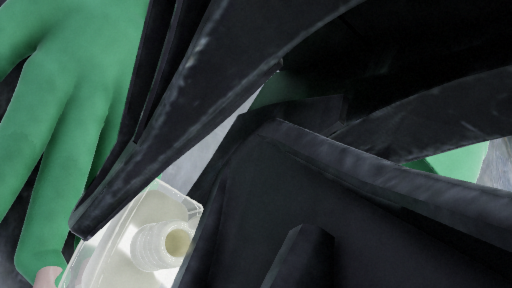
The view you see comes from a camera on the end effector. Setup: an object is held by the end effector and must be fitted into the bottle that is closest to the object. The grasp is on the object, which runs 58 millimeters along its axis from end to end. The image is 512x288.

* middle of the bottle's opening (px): (178, 242)
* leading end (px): (191, 222)
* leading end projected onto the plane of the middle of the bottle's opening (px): (174, 227)
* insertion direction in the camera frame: [-0.60, 0.25, 0.76]
